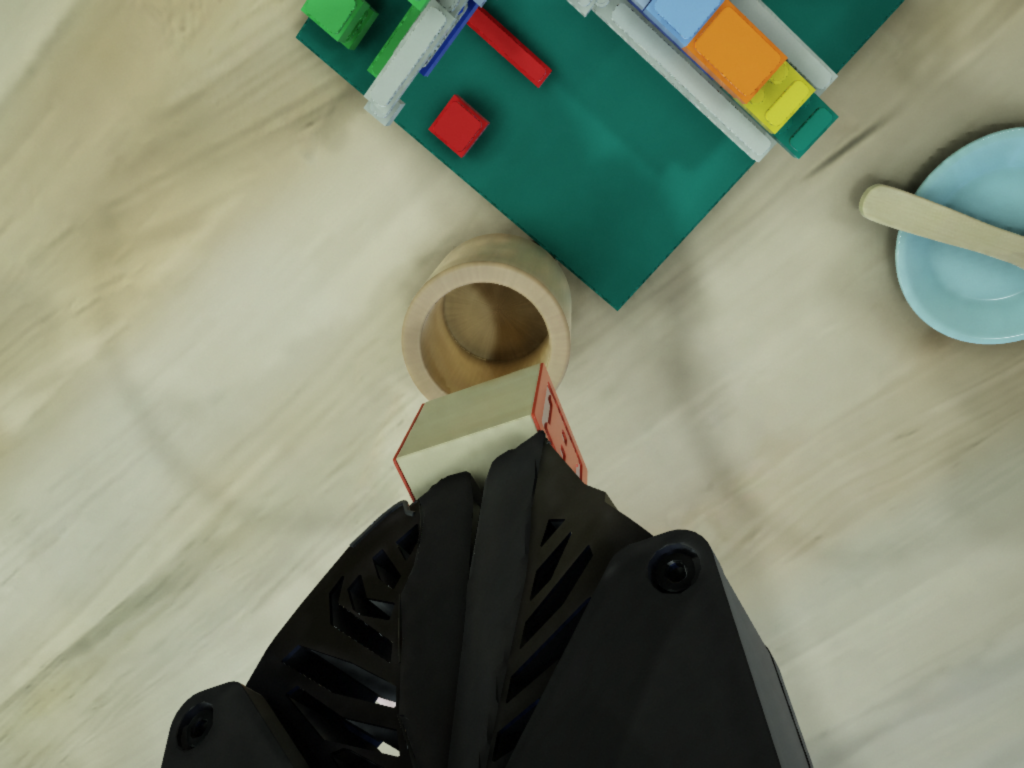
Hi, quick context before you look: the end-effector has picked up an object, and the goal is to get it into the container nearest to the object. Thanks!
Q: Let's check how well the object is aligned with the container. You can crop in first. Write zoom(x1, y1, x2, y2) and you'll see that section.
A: zoom(400, 140, 850, 590)
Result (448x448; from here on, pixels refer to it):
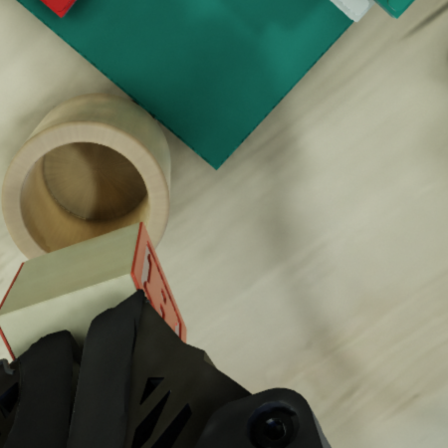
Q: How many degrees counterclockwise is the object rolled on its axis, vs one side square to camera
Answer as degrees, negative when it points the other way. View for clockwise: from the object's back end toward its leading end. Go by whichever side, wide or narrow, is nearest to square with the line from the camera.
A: 35
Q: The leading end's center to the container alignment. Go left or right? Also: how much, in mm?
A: 12.3 mm left
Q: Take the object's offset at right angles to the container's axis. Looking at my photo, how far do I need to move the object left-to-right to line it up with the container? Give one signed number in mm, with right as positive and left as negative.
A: -12.3 mm
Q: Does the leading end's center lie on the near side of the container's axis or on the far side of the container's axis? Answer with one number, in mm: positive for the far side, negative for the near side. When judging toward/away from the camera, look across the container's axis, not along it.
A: -9.5
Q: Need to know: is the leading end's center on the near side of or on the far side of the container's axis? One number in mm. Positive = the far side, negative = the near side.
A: -9.5
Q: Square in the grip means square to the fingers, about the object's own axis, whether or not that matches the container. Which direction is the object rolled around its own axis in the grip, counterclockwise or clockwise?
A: clockwise
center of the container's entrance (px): [84, 205]
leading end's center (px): [105, 295]
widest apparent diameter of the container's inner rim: 130 px
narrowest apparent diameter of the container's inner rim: 122 px
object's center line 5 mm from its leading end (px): [102, 305]
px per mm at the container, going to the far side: 2.8
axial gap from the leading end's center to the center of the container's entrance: 86.8 mm
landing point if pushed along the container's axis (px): [126, 190]
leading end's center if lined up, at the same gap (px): [45, 316]
